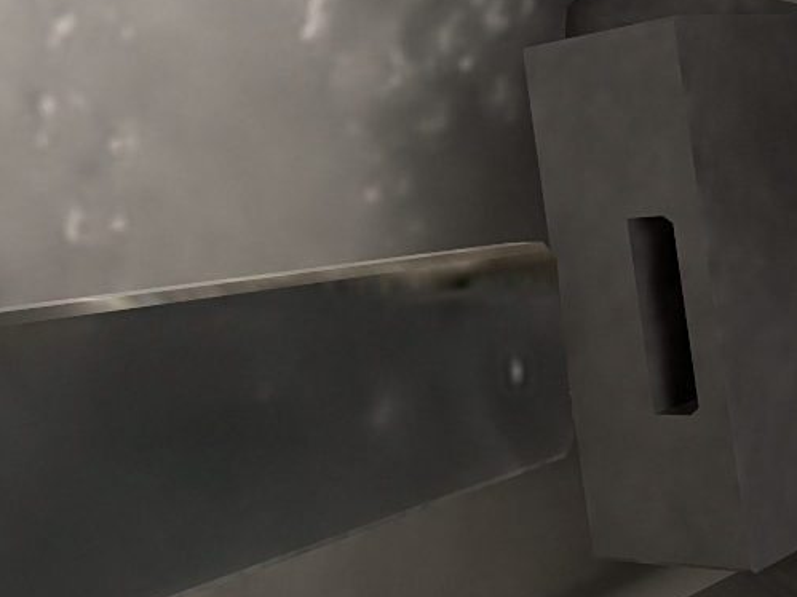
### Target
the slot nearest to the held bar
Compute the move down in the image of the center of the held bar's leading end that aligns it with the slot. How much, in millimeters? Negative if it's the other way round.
0.2
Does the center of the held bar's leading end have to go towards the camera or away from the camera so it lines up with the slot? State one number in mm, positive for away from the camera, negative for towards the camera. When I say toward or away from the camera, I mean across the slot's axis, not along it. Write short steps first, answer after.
Leading end at (550, 344), slot at (663, 315)
Gap along the axis ≈ 31.6 mm
Pushed straight in, it lands at (696, 304)
Its miss has a component of 35.3 px towards the camera
Scale that way ≈ 7.51 px/mm
Offset = 35.3 / 7.51 = 4.7 mm
Final answer: 4.7
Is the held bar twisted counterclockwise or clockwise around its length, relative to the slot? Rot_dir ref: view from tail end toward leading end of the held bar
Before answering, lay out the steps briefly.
Across its leading end, its midline runs from (539, 241) to (561, 448)
Matched to the slot, that would run from (536, 241) to (564, 448)
So it's rolled about 2° clockwise
Final answer: clockwise
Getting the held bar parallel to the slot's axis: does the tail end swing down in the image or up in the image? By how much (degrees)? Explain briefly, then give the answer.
Leading end at (550, 344)
50 mm back along its center line: (220, 429)
If it were straight, that would be at (220, 435)
The difference has a component of 5.6 px up in the image
At about 11.92 px/mm, that's 5.6 / 11.92 = 0.5 mm
Its tail end leans asin(0.5 / 50) = 1° that way, so its leading end points down in the image
Final answer: down, 1 deg
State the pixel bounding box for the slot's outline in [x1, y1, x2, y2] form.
[628, 216, 697, 415]
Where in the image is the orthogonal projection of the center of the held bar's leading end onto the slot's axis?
(515, 356)
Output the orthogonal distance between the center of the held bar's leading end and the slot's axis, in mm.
4.7 mm
